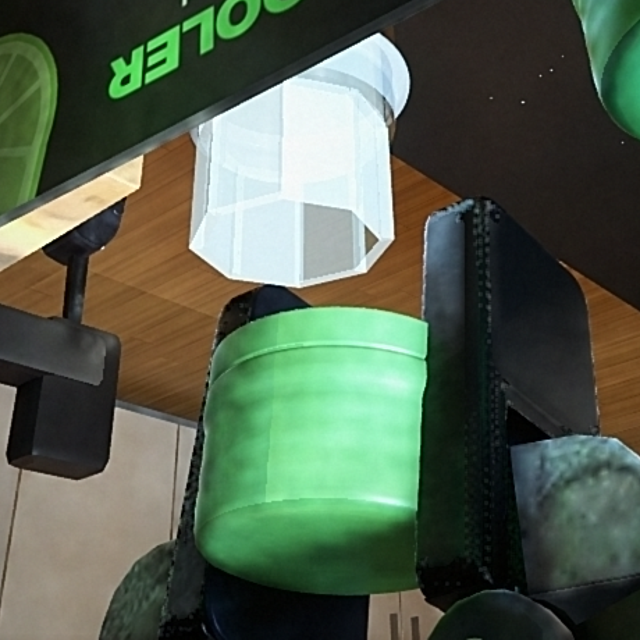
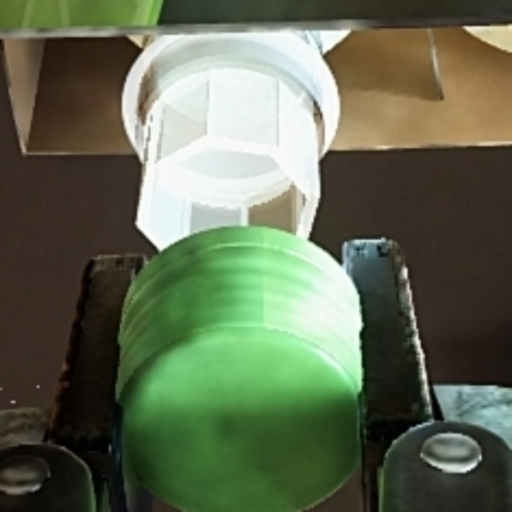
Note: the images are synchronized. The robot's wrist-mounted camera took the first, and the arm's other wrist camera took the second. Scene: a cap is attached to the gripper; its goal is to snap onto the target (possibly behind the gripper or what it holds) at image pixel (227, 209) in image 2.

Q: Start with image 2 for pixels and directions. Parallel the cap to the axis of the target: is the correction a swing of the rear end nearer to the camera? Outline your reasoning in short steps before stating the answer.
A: If it were straight, the cap would be seen about 43° from end-on
It's seen about 37° from end-on
Its rear end leans 43 - 37 = 6° nearer to the camera, so its leading end points further from the camera
=> No

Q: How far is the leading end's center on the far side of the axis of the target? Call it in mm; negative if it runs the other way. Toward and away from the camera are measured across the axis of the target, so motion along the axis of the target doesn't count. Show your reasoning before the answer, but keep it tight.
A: Image 2: leading end at (242, 326), target at (227, 209)
Image 1: leading end at (344, 372), target at (291, 243)
Let g be the gap along the axis, d the offset away from image 2's camera, and s the offset to the right in image 2
s ≈ 2.0 mm
In image 2 it looks 12.4 mm out along the axis: 0.62 g + 0.78 d - 0.01 s = 12.4
In image 1 it looks 12.6 mm out along the axis: 0.88 g + 0.37 d - 0.28 s = 12.6
Solving: g = 12.4 mm, d = 6.1 mm
=> 6.1

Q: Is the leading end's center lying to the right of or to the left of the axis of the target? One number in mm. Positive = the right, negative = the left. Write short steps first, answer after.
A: Leading end at (242, 326), target at (227, 209)
Gap along the axis ≈ 12.2 mm
Pushed straight on, it lands at (243, 252)
Its miss has a component of 17.7 px to the right
Scale that way ≈ 8.88 px/mm
Offset = 17.7 / 8.88 = 2.0 mm
=> 2.0
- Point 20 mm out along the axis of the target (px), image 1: (289, 441)
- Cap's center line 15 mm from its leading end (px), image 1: (338, 530)
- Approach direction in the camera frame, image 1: [-0.04, -0.81, 0.58]
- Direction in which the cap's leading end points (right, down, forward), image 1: [0.02, -0.75, 0.66]
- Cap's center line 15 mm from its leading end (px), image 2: (241, 417)
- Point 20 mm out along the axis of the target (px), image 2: (223, 333)
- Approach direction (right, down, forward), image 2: [0.02, -0.61, 0.79]
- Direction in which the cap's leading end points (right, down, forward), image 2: [0.02, -0.52, 0.86]
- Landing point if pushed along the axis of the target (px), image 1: (341, 259)

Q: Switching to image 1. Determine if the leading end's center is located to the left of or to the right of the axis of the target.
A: Right

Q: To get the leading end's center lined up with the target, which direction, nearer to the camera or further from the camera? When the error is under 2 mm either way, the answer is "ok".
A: Nearer

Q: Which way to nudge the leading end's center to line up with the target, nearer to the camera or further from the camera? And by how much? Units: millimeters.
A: Nearer, 3.9 mm
